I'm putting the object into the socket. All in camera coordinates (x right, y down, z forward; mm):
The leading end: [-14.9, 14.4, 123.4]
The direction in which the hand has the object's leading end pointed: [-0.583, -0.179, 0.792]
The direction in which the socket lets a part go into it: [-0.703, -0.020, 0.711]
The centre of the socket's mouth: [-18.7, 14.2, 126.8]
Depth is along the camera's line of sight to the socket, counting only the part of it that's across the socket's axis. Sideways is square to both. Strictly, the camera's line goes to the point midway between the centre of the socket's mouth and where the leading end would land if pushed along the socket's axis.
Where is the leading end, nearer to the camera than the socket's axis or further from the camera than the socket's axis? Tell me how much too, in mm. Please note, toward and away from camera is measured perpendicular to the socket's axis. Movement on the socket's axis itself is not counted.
Further, 0.3 mm
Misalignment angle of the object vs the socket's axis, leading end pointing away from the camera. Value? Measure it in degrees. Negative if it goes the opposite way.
6
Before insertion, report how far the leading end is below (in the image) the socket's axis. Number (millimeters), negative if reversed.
0.0
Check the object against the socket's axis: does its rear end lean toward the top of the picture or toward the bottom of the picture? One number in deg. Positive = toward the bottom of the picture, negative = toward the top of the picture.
11
